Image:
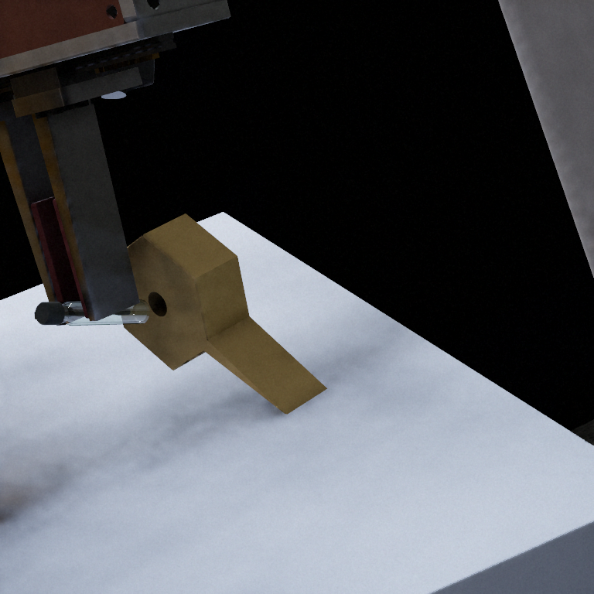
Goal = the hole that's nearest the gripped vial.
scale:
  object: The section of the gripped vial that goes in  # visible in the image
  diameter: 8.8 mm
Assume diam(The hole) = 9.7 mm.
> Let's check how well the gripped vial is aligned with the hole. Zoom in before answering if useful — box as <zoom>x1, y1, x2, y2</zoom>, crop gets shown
<zoom>100, 260, 200, 360</zoom>
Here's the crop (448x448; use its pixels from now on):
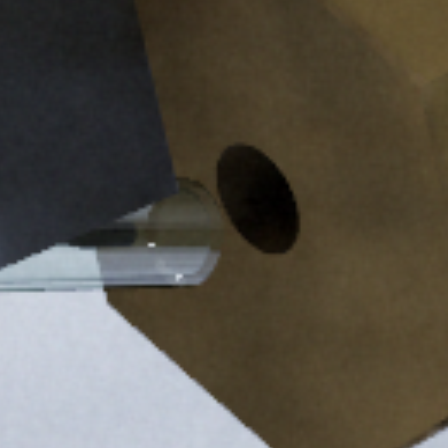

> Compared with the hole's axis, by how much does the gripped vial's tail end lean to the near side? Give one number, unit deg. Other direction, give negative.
+14

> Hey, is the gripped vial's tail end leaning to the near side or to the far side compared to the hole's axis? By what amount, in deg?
Near side, 14°

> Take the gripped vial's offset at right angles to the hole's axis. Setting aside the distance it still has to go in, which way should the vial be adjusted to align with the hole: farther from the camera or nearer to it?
Farther

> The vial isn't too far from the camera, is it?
No, it isn't.

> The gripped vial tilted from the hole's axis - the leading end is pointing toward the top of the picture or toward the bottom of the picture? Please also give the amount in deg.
Down, 19°

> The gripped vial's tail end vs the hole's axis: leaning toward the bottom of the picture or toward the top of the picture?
Up

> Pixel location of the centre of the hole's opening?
(257, 199)

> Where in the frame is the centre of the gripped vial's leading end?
(189, 232)

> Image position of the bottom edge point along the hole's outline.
(286, 252)

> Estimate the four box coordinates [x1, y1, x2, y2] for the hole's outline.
[216, 144, 299, 254]

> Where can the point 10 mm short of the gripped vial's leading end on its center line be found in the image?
(100, 234)

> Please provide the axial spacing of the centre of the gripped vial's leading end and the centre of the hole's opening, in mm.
7.9 mm

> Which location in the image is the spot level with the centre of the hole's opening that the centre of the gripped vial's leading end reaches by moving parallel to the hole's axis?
(261, 194)

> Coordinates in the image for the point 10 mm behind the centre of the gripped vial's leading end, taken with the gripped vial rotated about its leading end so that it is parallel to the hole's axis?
(98, 281)

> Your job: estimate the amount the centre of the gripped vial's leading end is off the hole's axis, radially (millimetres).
0.8 mm
